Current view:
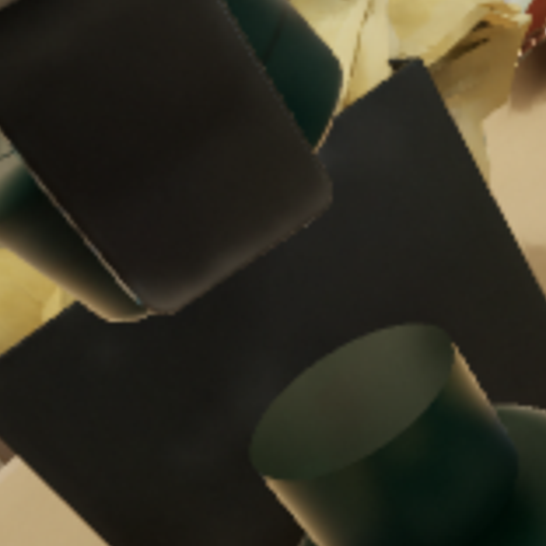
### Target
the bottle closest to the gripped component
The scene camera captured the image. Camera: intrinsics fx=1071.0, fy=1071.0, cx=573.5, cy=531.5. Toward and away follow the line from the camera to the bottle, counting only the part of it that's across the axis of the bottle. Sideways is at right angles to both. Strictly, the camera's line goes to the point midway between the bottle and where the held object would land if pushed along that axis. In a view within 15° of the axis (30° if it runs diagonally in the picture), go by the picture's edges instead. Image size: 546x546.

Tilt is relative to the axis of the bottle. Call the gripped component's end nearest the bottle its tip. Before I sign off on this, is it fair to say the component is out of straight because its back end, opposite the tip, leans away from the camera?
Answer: No
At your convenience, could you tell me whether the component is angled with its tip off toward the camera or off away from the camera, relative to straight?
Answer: Away
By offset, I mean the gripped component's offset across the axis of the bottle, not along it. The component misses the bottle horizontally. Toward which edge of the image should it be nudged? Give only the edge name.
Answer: left
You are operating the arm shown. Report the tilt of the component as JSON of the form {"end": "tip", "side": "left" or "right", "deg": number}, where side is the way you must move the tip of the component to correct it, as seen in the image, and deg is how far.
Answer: {"end": "tip", "side": "left", "deg": 14}
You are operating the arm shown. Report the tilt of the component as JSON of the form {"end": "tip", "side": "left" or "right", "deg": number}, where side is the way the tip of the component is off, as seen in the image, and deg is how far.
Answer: {"end": "tip", "side": "right", "deg": 14}
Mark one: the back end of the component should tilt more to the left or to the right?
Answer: right
